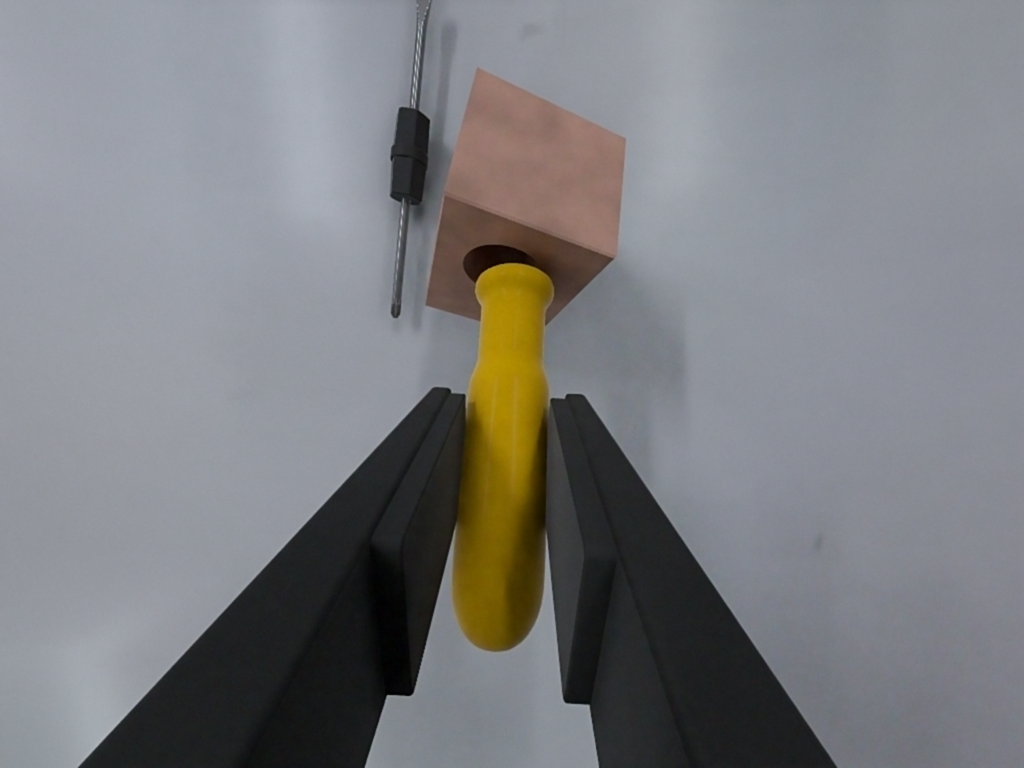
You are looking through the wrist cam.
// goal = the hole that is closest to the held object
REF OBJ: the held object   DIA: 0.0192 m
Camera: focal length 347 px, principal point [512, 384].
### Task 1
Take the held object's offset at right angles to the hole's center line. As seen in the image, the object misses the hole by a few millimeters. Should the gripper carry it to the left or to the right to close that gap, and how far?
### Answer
To the left, 3.6 mm

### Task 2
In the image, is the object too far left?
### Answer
No

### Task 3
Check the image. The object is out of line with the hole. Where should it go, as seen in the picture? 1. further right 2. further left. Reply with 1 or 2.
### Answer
2

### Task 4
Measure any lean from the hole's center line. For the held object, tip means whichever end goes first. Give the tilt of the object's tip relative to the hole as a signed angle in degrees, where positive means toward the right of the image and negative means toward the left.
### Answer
-5.8°

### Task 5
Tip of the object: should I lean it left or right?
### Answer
Right.

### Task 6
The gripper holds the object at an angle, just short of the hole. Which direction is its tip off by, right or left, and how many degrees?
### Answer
Left, 5.8 degrees

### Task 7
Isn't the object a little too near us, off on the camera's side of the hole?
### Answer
Yes
